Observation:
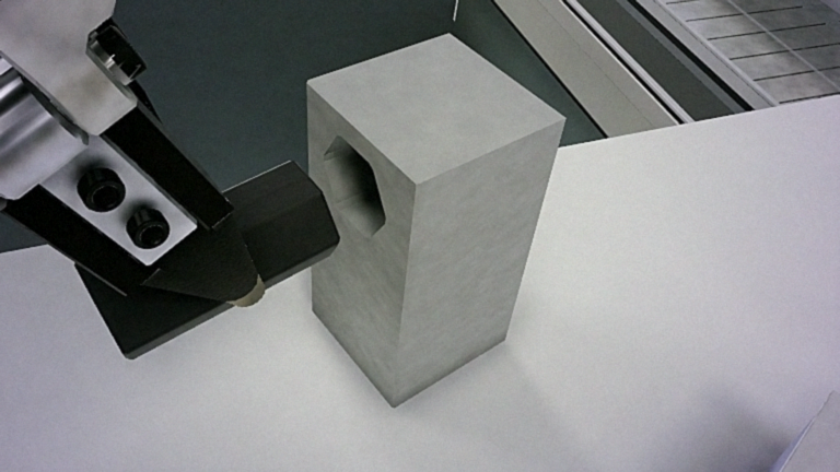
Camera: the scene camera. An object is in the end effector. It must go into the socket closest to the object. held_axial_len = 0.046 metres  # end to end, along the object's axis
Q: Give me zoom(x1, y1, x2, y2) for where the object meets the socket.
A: zoom(40, 40, 450, 450)
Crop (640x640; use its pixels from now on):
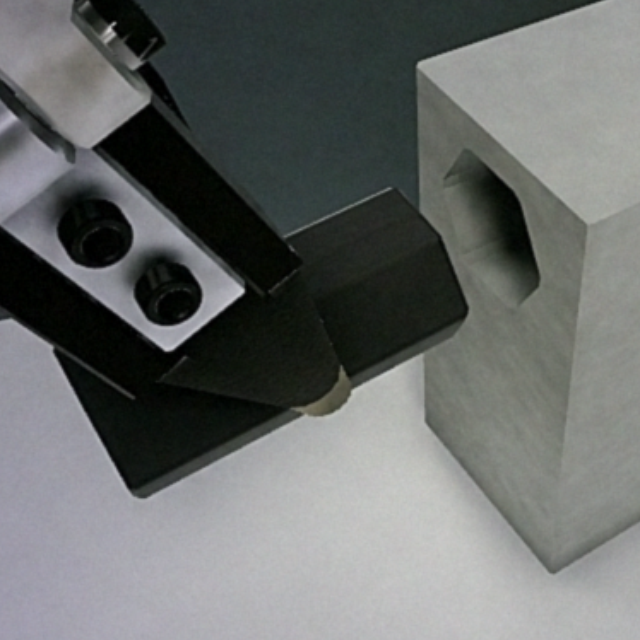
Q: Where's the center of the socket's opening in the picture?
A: x=489, y=231
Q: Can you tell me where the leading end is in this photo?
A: x=428, y=260
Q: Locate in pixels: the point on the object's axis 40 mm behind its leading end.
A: x=142, y=402
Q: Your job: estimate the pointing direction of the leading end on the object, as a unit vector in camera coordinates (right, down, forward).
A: [0.81, -0.44, 0.38]
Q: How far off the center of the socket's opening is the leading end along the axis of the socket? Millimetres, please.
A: 10 mm
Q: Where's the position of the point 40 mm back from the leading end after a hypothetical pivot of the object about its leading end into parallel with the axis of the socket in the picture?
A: x=137, y=385
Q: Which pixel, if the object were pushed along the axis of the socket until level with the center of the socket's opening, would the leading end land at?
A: x=491, y=233
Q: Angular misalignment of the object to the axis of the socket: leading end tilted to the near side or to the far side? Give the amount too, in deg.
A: Near side, 6 degrees
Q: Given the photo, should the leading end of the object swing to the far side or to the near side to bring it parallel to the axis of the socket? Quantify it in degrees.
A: Far side, 6 degrees
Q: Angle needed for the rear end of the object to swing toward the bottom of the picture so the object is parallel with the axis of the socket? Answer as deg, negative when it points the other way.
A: -3
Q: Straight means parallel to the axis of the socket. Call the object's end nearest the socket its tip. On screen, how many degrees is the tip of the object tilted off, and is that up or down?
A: 3°, up
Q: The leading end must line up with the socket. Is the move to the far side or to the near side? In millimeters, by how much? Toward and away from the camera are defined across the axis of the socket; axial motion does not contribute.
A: 0 mm
